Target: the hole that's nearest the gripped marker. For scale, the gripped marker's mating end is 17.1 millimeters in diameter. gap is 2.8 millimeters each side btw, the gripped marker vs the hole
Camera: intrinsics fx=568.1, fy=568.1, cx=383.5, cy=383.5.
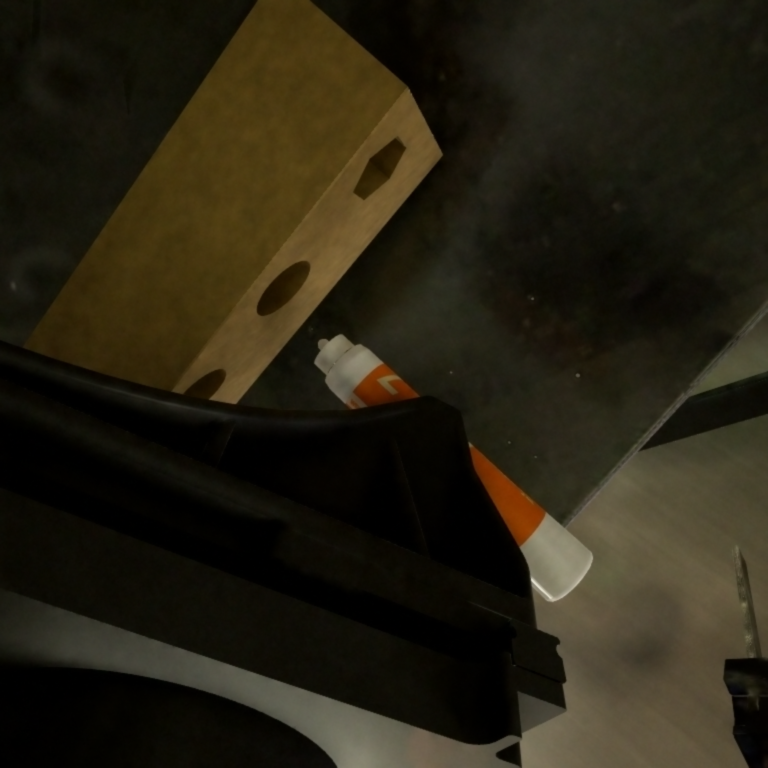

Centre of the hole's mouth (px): (284, 288)
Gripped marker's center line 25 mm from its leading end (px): (377, 395)
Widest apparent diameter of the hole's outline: 73 px
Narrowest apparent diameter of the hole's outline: 26 px
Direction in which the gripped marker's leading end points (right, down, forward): [-0.72, -0.68, 0.15]
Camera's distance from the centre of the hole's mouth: 18.3 cm
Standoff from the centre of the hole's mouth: 1.97 cm
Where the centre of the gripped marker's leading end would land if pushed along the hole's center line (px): (275, 297)
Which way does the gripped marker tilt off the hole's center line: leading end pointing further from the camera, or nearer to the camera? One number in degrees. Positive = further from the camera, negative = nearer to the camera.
2.4
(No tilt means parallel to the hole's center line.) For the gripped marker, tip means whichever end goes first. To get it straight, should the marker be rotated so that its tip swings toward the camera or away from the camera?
Toward the camera
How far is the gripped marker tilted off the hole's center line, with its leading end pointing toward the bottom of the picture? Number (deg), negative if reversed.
0.8
